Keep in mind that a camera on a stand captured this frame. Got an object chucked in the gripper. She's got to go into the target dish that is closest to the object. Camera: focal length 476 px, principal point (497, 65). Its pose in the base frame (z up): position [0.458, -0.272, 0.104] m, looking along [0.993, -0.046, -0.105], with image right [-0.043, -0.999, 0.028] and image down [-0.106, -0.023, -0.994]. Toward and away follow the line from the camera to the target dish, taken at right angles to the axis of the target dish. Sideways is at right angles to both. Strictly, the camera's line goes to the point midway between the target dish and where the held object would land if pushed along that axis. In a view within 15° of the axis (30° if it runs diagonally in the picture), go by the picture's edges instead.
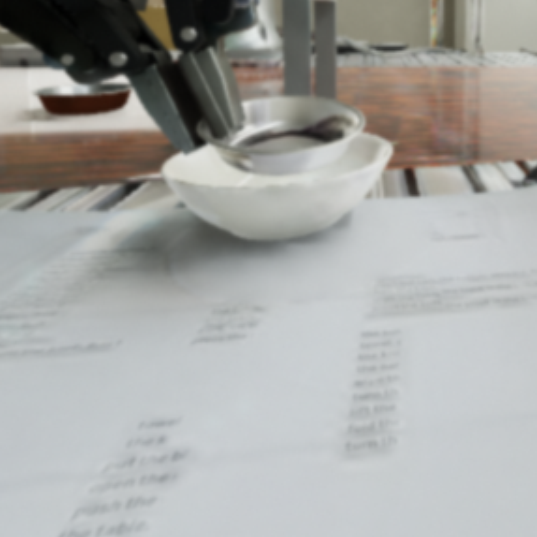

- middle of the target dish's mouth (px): (287, 153)
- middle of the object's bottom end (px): (286, 152)
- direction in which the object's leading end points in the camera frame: [-0.12, 0.96, 0.25]
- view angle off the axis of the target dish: 74.3°
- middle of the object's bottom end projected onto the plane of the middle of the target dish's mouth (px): (287, 170)
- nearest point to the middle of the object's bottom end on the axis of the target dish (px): (286, 137)
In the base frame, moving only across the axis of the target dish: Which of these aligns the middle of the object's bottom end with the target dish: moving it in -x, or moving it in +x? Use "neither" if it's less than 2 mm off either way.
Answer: +x
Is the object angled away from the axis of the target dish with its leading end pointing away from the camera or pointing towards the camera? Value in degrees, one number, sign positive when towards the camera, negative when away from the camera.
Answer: -9.7
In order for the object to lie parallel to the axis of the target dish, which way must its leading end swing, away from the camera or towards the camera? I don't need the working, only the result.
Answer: towards
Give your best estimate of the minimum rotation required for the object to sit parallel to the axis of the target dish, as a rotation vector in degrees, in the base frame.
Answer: [-5, 9, 0]
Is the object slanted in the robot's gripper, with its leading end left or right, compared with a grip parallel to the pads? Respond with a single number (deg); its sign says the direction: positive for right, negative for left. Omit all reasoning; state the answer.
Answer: -24.9
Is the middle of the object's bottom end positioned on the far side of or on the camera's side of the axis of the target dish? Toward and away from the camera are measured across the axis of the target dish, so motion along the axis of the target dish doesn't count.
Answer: camera's side
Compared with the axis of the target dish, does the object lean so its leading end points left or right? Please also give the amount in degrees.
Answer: left, 1.3°
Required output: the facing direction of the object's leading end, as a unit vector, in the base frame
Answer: [0.15, 0.08, -0.99]
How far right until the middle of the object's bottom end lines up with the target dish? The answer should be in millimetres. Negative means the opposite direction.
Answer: 0
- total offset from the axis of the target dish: 26 mm
